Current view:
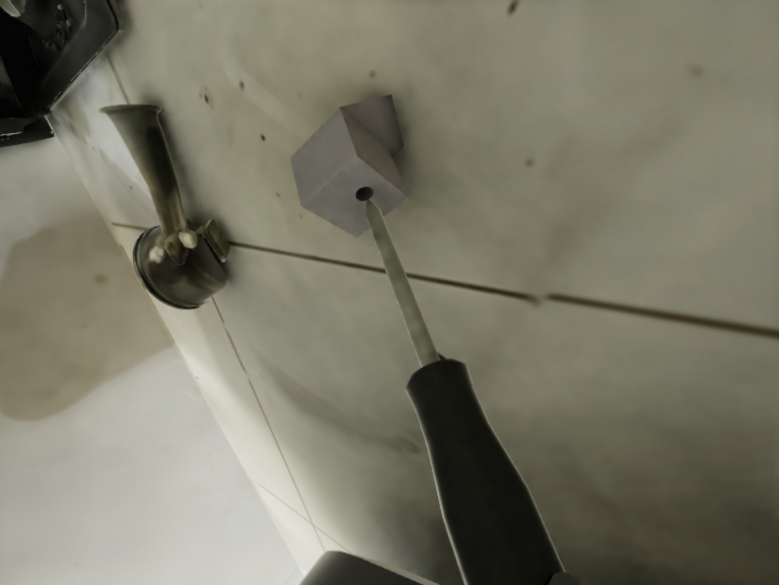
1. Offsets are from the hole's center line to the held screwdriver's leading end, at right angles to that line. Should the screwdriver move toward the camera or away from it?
away
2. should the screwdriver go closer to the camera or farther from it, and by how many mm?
farther from the camera, 3 mm
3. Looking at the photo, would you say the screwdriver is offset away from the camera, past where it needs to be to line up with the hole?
No
